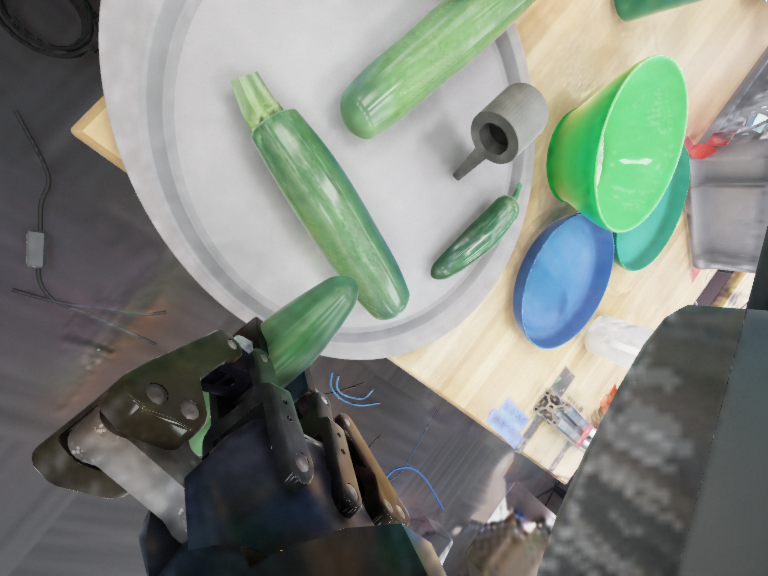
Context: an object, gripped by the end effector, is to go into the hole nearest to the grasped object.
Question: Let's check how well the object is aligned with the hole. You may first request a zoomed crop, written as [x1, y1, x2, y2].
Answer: [200, 0, 600, 400]
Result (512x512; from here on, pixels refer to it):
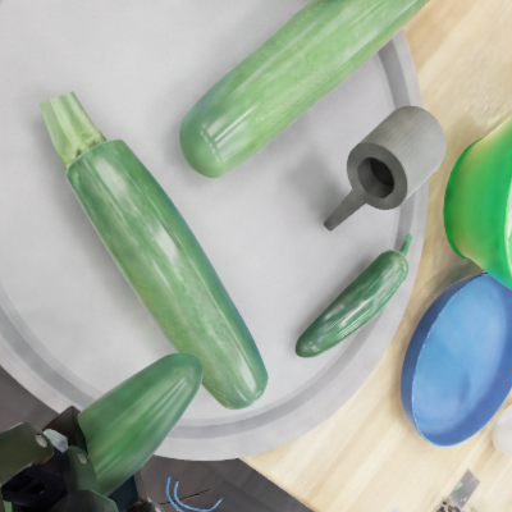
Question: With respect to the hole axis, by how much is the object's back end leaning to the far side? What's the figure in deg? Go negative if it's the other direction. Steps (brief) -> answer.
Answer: If it were straight, the object would be seen about 84° from end-on
It's seen about 89° from end-on
Its back end leans 89 - 84 = 5° to the far side, so its leading end points to the near side
=> 5
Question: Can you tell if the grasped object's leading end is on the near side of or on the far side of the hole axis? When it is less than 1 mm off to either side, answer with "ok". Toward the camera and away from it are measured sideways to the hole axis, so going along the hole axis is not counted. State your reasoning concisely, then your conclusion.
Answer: Leading end at (198, 357), hole at (375, 178)
Gap along the axis ≈ 139.4 mm
Pushed straight in, it lands at (389, 173)
Its miss has a component of 14.3 px to the near side
Scale that way ≈ 1.43 px/mm
Offset = 14.3 / 1.43 = 10.0 mm
=> near side
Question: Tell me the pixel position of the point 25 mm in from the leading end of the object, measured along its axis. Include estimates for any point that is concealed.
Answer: (159, 394)
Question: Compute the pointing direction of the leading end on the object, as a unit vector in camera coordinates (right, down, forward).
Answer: [0.72, -0.69, 0.06]
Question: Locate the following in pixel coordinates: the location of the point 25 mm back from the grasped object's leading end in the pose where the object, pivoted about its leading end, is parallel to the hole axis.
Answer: (158, 395)
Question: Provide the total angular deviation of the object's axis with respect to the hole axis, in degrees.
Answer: 5
